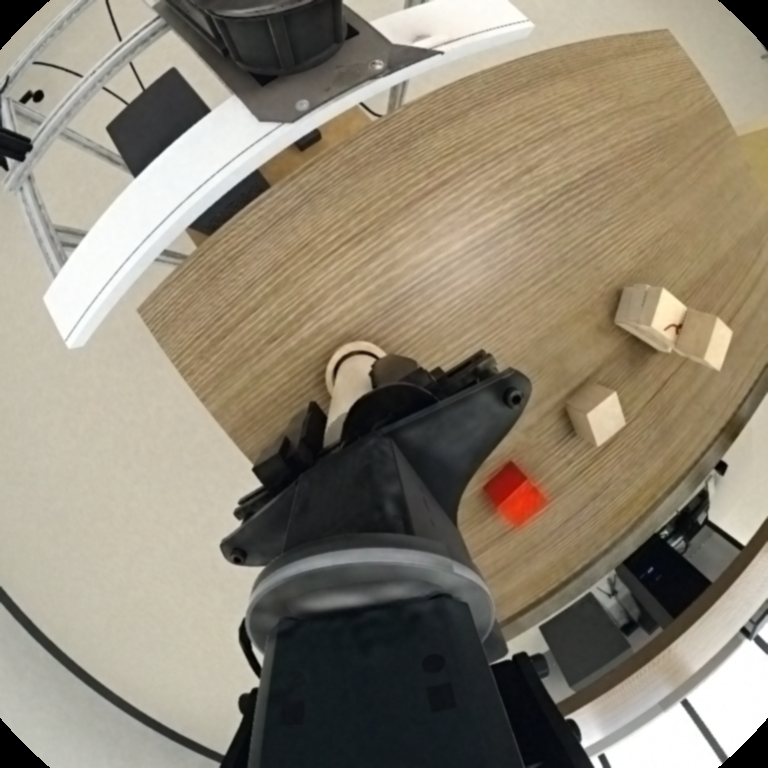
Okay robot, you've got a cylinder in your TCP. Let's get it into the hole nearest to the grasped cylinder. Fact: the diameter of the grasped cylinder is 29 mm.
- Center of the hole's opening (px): x=359, y=378
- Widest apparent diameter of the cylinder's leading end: 50 px
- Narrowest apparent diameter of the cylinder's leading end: 48 px
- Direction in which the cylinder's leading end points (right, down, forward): [-0.08, -0.27, 0.96]
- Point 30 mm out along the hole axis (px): x=359, y=389
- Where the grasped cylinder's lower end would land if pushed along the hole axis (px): x=361, y=378
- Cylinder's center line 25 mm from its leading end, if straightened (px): x=361, y=388

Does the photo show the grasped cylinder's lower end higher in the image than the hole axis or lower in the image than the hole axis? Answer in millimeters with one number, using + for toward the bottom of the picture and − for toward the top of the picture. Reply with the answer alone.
0.1

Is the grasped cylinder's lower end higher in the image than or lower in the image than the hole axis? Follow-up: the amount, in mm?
Lower, 0.1 mm
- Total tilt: 3.4°
